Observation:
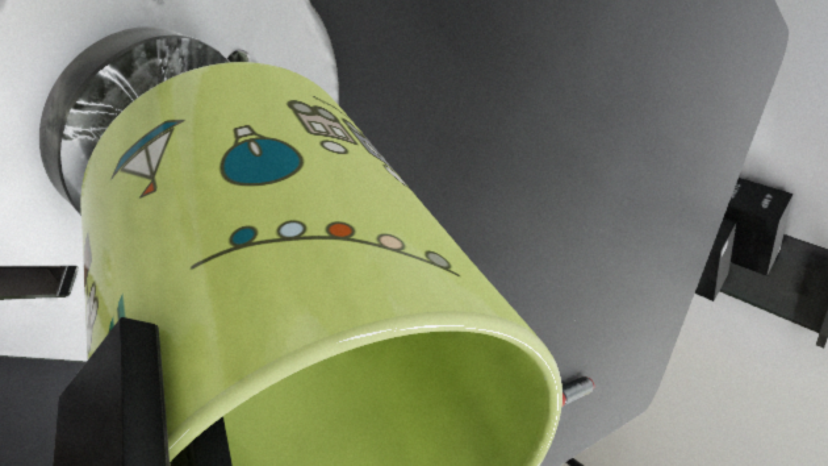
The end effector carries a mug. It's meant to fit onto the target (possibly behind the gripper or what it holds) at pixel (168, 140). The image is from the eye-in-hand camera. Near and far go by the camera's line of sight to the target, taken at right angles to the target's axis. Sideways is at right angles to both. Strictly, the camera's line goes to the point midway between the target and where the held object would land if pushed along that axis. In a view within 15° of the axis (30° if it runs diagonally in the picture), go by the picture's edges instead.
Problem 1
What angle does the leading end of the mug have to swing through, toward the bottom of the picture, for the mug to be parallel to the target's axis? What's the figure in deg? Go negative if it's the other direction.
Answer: 20

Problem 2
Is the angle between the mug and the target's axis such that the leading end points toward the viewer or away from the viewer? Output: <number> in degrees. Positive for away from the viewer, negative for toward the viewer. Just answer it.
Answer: 11

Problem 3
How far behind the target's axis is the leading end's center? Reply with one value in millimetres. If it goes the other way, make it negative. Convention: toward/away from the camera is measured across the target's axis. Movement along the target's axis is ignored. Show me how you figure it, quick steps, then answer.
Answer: Leading end at [225, 185], target at [168, 140]
Gap along the axis ≈ 29.6 mm
Pushed straight on, it lands at [175, 152]
Its miss has a component of 13.4 px away from the viewer
Scale that way ≈ 2.37 px/mm
Offset = 13.4 / 2.37 = 5.7 mm
=> 5.7

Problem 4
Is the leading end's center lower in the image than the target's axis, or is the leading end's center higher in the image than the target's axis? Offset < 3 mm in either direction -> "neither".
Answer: neither
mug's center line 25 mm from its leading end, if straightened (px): [277, 219]
